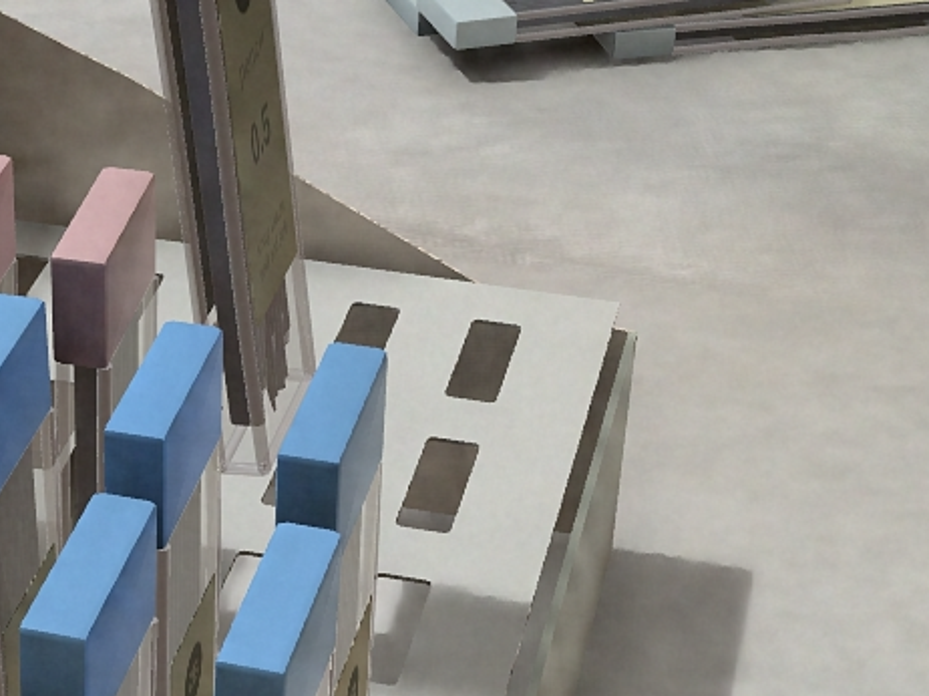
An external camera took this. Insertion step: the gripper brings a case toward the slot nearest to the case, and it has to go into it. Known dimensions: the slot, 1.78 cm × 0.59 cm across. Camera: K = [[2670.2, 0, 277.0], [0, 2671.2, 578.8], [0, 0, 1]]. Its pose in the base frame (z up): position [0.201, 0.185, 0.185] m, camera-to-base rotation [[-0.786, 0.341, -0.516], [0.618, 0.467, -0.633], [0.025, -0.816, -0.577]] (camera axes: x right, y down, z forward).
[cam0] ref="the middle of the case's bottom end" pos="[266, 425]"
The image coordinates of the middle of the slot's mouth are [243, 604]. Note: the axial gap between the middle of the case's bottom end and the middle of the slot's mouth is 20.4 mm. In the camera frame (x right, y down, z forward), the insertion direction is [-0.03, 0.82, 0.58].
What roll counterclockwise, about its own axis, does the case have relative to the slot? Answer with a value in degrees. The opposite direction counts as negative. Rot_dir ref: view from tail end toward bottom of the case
-0.8

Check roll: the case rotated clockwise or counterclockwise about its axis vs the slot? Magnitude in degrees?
Clockwise, 0.8°

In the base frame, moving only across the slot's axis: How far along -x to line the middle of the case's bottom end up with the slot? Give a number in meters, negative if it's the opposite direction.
-0.0013

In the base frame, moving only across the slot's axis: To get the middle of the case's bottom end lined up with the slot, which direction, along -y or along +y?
-y

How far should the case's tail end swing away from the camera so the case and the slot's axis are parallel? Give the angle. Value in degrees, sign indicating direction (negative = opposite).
-1.0

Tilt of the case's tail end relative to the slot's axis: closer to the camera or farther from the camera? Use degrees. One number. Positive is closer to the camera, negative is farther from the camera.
-1.0

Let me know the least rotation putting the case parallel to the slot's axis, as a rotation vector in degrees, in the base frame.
[-5, -5, 0]

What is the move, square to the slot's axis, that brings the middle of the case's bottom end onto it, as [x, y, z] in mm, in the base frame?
[1.3, -1.2, 0.0]

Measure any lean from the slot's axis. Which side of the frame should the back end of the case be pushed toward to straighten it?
Right

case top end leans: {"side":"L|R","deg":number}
{"side":"L","deg":7.2}
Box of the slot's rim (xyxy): [196, 552, 290, 659]
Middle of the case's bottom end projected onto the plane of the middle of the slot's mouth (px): [261, 605]
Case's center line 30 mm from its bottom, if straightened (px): [274, 128]
